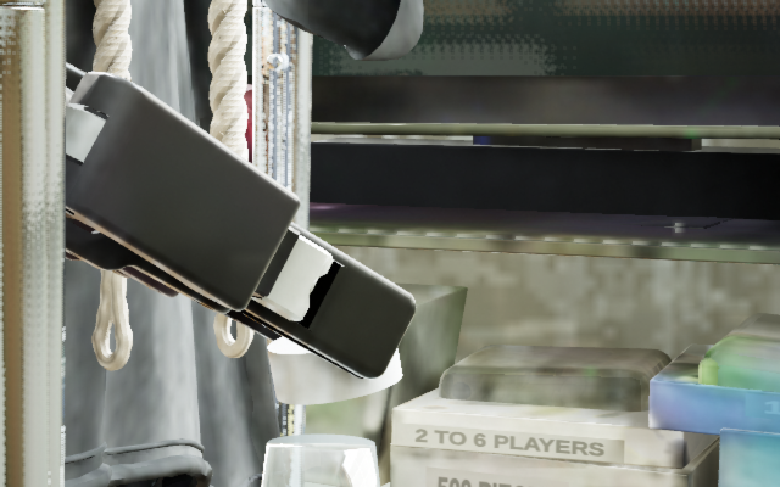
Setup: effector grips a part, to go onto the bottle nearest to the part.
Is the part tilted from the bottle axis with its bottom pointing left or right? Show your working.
Bottom at [339, 386]
10 mm back along its center line: [331, 344]
If it were straight, that would be at [339, 343]
The difference has a component of 8.1 px left
At about 4.34 px/mm, that's 8.1 / 4.34 = 1.9 mm
Its tail end leans asin(1.9 / 10) = 11° that way, so its bottom points right
Answer: Right

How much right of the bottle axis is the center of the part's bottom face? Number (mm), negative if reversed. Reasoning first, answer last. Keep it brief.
Bottom at [339, 386], bottle at [321, 443]
Gap along the axis ≈ 12.8 mm
Pushed straight on, it lands at [339, 441]
Its miss has a component of 18.1 px right
Scale that way ≈ 4.33 px/mm
Offset = 18.1 / 4.33 = 4.2 mm
Answer: +4.2

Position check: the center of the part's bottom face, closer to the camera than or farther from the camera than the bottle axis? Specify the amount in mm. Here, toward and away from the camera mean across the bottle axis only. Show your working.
Bottom at [339, 386], bottle at [321, 443]
Gap along the axis ≈ 12.8 mm
Pushed straight on, it lands at [339, 441]
Its miss has a component of 2.5 px farther from the camera
Scale that way ≈ 0.76 px/mm
Offset = 2.5 / 0.76 = 3.3 mm
Answer: Farther, 3.3 mm

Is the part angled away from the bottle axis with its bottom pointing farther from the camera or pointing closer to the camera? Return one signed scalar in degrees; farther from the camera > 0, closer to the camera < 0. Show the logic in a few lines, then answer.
If it were straight, the part would be seen about 81° from end-on
It's seen about 77° from end-on
Its tail end leans 81 - 77 = 4° closer to the camera, so its bottom points farther from the camera
Answer: +4

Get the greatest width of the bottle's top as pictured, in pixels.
110 px

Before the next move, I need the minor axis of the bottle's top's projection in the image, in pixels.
19 px

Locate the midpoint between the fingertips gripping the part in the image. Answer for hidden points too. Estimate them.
[365, 334]

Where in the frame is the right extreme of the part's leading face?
[402, 375]

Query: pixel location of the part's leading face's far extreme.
[338, 372]

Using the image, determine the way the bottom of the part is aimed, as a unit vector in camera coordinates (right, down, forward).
[0.17, 0.97, 0.17]

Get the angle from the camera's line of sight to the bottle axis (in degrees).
80°

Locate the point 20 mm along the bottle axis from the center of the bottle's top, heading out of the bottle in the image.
[321, 357]

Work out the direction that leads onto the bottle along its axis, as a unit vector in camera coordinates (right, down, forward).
[-0.01, 1.00, 0.10]
